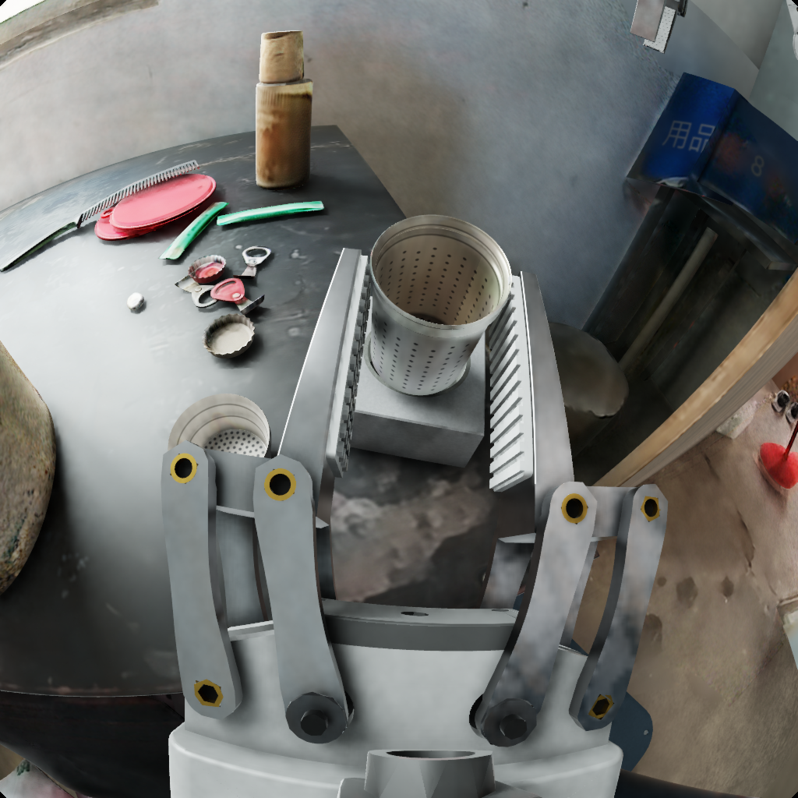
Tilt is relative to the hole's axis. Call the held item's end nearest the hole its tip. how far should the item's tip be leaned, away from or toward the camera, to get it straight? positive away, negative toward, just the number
-16°

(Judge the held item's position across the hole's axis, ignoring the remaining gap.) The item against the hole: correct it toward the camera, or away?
away
